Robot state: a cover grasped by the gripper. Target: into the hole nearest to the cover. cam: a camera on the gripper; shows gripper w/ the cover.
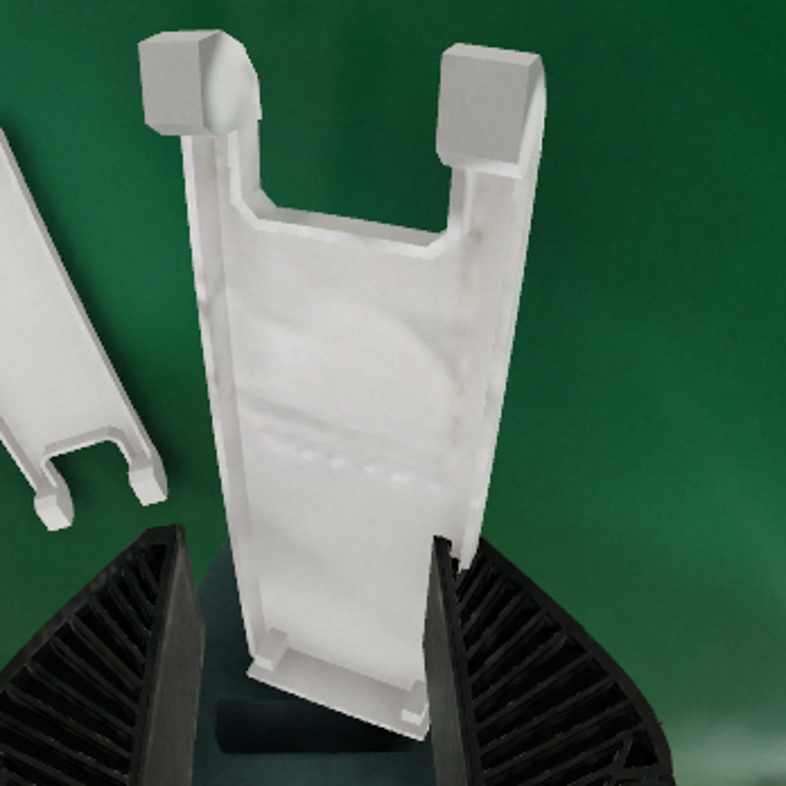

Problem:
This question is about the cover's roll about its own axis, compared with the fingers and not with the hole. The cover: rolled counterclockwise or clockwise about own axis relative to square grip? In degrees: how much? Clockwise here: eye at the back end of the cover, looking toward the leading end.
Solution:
clockwise, 25 degrees

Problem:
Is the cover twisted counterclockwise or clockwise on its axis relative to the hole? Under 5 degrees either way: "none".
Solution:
clockwise

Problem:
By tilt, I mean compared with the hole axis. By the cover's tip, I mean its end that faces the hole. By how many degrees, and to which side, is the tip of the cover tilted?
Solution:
10° to the right

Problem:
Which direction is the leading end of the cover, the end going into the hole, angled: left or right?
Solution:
right

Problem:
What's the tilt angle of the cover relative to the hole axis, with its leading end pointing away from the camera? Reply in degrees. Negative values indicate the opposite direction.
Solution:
3

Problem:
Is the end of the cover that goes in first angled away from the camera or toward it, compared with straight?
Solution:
away

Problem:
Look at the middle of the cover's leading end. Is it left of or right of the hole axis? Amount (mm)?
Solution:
right, 2.7 mm

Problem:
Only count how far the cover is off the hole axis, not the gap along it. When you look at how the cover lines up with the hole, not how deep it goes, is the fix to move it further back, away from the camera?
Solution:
No

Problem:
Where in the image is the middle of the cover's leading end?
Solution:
[342, 688]

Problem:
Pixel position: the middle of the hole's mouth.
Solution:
[315, 726]

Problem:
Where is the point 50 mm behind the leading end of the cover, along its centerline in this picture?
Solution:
[340, 486]

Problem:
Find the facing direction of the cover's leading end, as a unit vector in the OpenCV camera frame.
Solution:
[-0.03, 0.72, 0.69]

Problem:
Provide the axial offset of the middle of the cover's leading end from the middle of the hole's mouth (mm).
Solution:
11.8 mm

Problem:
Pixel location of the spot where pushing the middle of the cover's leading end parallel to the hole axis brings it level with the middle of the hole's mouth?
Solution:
[332, 720]

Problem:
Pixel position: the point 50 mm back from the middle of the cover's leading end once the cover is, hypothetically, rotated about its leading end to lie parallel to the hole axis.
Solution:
[409, 488]

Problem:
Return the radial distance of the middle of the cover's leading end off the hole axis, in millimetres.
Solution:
3.7 mm
